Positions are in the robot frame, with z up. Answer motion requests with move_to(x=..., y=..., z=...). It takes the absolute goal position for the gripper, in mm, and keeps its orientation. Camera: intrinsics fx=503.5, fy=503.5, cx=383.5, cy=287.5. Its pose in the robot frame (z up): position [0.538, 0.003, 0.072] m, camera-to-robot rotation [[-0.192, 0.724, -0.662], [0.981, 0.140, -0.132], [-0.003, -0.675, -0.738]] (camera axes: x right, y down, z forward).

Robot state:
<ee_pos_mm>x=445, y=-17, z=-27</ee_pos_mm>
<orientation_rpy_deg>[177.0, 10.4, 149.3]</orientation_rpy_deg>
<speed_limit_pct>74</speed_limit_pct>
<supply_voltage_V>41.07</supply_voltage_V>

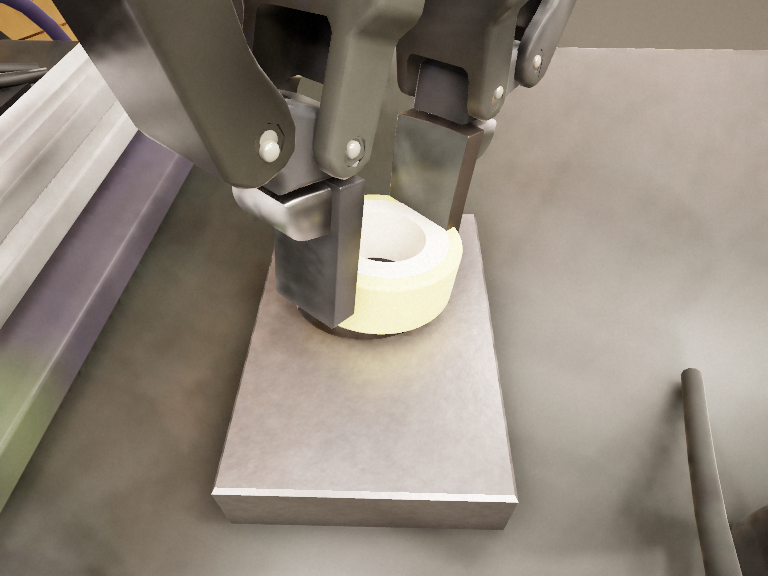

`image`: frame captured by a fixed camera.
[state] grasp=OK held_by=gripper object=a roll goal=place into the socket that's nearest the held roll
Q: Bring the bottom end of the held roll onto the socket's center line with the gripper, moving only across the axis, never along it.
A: move_to(x=442, y=-19, z=-27)
